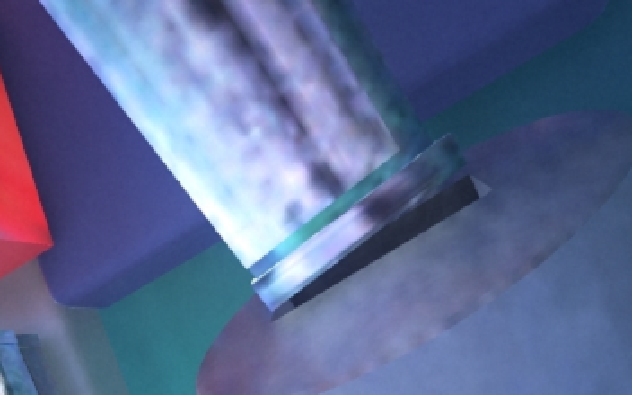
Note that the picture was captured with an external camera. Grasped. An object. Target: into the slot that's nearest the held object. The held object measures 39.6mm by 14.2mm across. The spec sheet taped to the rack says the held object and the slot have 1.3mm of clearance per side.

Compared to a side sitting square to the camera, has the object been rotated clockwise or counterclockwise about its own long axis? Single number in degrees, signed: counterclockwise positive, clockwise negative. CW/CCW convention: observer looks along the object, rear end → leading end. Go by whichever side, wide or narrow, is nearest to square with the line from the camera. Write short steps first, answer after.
Across its leading end, its midline runs from (271, 306) to (450, 169)
Square to the camera, that would run from (272, 302) to (458, 167)
So it's rolled about 10° counterclockwise
=> +10

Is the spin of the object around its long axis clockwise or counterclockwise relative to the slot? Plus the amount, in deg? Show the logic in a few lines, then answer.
Across its leading end, its midline runs from (271, 306) to (450, 169)
Matched to the slot, that would run from (274, 298) to (462, 167)
So it's rolled about 18° counterclockwise
=> 18 degrees counterclockwise

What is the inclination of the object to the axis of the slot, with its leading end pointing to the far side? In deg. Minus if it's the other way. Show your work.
If it were straight, the object would be seen about 77° from end-on
It's seen about 83° from end-on
Its rear end leans 83 - 77 = 6° to the far side, so its leading end points to the near side
=> -6

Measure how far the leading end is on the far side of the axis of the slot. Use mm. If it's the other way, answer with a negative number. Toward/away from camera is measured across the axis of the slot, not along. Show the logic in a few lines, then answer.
Leading end at (359, 239), slot at (367, 249)
Gap along the axis ≈ 2.7 mm
Pushed straight in, it lands at (366, 251)
Its miss has a component of 0.8 px to the near side
Scale that way ≈ 1.4 px/mm
Offset = 0.8 / 1.4 = 0.6 mm
=> -0.6

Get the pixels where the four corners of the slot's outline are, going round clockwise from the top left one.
(282, 290), (469, 174), (494, 189), (268, 324)

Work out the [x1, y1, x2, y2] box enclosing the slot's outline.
[268, 174, 494, 324]
